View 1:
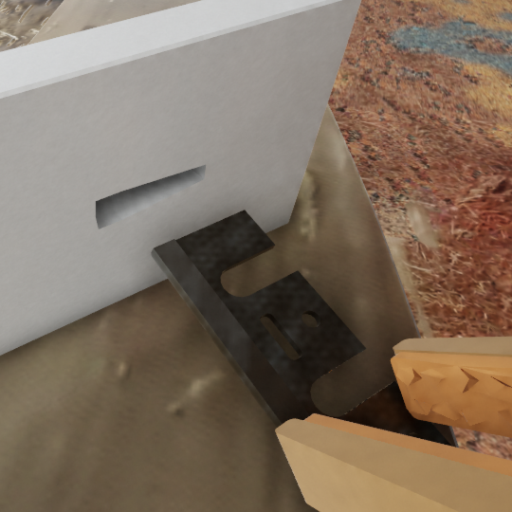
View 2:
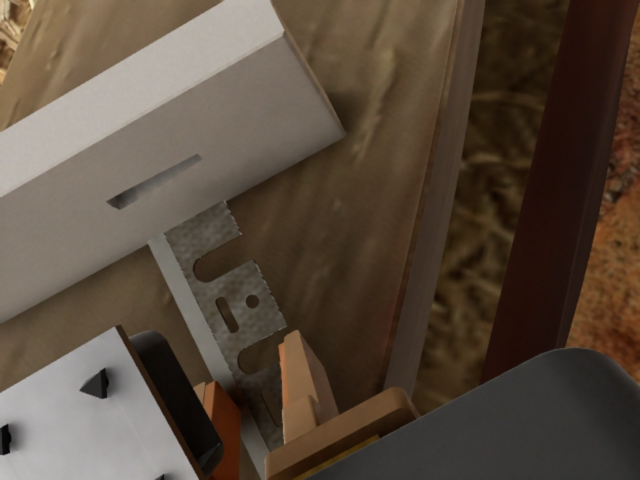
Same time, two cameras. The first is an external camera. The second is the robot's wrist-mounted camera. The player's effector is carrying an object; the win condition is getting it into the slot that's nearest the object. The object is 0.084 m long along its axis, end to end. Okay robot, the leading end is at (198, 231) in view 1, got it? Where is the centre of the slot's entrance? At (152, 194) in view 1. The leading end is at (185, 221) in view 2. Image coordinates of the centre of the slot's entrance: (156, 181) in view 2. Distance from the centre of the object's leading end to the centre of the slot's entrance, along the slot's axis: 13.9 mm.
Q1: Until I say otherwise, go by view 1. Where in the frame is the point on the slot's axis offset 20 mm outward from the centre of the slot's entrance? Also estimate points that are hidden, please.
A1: (205, 243)
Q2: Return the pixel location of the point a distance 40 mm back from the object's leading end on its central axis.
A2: (322, 386)
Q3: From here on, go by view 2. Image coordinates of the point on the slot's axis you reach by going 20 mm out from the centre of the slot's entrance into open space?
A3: (178, 242)
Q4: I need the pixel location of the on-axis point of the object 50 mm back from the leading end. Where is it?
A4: (266, 385)
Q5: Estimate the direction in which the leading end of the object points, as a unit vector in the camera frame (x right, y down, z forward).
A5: [-0.46, -0.88, 0.13]
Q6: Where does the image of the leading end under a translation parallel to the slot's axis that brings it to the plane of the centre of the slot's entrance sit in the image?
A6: (169, 179)
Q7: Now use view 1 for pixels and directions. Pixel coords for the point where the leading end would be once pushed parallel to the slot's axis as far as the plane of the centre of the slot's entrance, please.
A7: (163, 199)
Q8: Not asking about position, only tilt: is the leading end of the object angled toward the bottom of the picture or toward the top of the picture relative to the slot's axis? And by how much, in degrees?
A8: up, 8 degrees
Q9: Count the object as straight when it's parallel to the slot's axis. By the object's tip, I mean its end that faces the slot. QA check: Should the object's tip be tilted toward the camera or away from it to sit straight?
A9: The tip should be tilted 11° away from the camera.
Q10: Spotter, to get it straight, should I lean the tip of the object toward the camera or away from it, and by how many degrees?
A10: Away from the camera, 11°
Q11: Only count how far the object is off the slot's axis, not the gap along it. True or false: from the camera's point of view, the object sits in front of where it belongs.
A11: False
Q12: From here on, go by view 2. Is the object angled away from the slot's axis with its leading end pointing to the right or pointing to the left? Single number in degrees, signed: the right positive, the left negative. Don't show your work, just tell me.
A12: -5
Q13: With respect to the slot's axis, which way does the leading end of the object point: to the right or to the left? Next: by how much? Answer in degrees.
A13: left, 5 degrees
